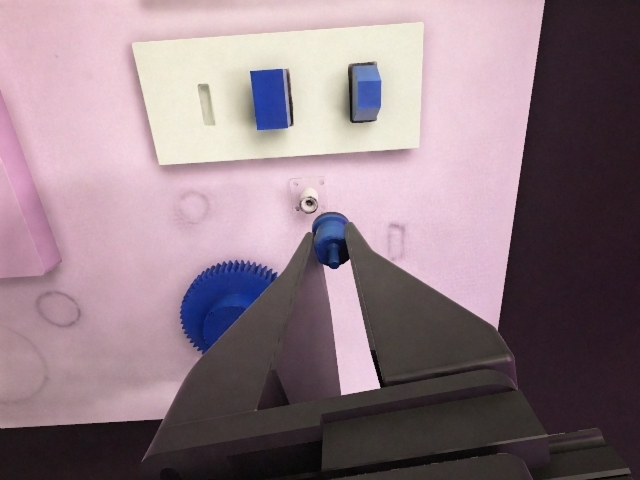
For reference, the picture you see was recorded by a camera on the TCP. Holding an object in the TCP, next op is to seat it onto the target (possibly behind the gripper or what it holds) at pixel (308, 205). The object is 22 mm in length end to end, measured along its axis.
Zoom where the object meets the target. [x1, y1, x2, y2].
[290, 180, 400, 290]
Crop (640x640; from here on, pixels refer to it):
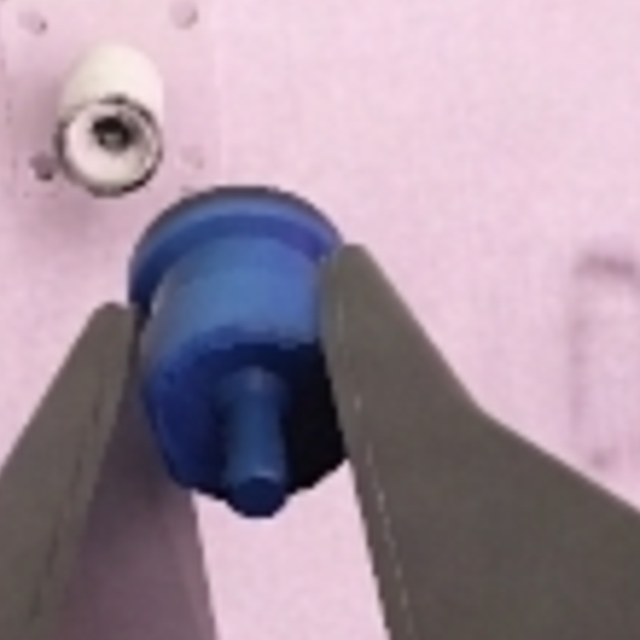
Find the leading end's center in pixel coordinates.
[239, 276]
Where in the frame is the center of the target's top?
[109, 146]
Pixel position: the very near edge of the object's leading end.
[239, 179]
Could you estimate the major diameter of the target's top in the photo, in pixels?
111 px
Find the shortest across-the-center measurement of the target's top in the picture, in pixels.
105 px
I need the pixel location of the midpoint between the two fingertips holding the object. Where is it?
[263, 360]
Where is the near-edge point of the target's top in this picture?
[107, 92]
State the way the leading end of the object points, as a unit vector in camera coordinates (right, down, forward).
[-0.02, -0.58, 0.81]
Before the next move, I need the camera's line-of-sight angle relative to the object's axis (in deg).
33.9°
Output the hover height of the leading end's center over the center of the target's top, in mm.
31.1 mm
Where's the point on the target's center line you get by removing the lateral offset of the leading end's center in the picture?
[101, 294]
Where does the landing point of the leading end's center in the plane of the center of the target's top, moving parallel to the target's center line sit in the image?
[223, 131]
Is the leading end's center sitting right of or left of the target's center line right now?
Right
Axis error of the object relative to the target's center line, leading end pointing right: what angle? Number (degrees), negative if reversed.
-0.5
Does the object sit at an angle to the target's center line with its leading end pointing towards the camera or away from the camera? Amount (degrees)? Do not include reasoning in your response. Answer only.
Towards, 12.8°
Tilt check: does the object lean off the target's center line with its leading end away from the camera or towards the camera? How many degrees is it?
Towards, 12.8°
